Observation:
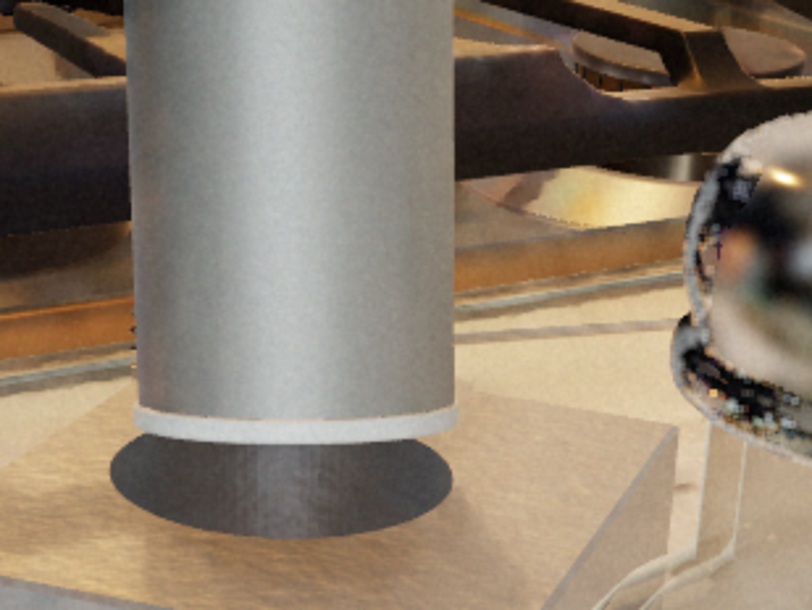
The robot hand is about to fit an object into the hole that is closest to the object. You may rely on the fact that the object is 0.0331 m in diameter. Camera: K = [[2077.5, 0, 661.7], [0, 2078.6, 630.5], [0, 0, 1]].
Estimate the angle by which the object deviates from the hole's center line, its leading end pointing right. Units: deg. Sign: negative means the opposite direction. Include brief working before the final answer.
Leading end at [298, 424]
30 mm back along its center line: [292, 125]
If it were straight, that would be at [303, 134]
The difference has a component of 10.9 px left
At about 10.29 px/mm, that's 10.9 / 10.29 = 1.1 mm
Its top leans asin(1.1 / 30) = 2° that way, so its leading end points right
Answer: 2
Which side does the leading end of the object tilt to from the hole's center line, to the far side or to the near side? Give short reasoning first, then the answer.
If it were straight, the object would be seen about 69° from end-on
It's seen about 83° from end-on
Its top leans 83 - 69 = 14° to the far side, so its leading end points to the near side
Answer: Near side
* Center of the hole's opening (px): [283, 470]
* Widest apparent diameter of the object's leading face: 325 px
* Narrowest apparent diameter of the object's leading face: 40 px
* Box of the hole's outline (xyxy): [109, 411, 453, 538]
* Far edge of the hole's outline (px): [285, 411]
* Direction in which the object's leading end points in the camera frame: [-0.02, 0.98, 0.22]
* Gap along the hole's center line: 6.3 mm
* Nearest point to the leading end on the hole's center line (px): [284, 414]
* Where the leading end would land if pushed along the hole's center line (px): [297, 480]
